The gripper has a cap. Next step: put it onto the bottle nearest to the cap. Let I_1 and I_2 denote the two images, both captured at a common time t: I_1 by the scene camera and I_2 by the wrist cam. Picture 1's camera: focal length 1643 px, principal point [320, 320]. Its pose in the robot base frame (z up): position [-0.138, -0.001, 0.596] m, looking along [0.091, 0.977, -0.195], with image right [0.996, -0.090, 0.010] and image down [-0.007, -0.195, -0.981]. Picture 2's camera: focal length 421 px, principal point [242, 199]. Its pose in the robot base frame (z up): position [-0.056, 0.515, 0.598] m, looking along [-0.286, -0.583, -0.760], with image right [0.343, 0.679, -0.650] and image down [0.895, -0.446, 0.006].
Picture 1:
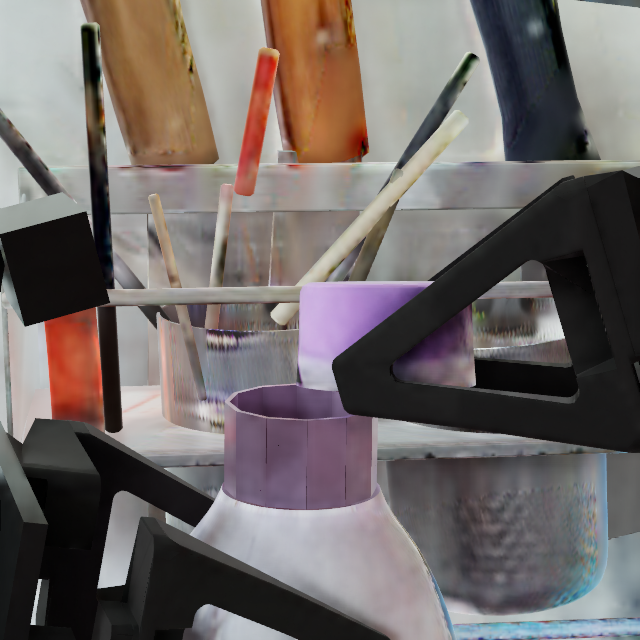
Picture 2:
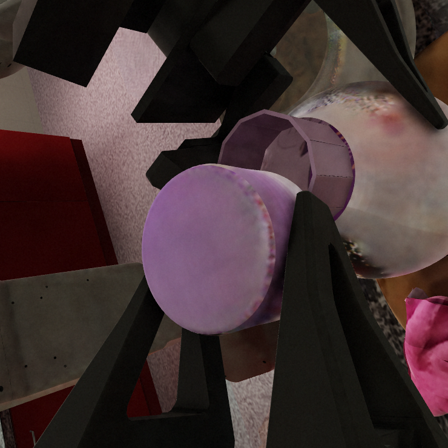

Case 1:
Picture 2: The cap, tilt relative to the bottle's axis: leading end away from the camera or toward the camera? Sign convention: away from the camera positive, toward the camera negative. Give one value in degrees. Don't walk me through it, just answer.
8
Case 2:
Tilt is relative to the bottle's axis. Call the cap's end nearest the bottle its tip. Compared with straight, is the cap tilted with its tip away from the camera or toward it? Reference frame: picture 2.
It's tilted with its tip away from the camera.
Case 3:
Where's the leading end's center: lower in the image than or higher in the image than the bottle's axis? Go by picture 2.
Lower
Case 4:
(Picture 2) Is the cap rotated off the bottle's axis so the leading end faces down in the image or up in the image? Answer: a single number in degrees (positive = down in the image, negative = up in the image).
4
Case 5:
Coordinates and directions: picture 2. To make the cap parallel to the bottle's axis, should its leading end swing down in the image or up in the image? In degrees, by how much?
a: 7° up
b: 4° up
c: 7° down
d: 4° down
b
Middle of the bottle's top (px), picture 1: [302, 400]
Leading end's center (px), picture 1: [385, 386]
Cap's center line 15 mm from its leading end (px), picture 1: [385, 331]
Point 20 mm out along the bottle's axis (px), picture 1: [302, 330]
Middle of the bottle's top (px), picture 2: [261, 172]
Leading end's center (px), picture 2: [253, 245]
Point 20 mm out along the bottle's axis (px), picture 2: [220, 170]
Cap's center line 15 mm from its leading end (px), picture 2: [227, 247]
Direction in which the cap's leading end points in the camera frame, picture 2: [0.54, 0.06, 0.84]
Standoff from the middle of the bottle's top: 6 mm
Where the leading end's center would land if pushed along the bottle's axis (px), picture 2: [265, 244]
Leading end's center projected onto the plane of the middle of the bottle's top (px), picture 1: [385, 408]
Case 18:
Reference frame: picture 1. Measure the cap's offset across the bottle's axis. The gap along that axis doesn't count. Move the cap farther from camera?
Yes
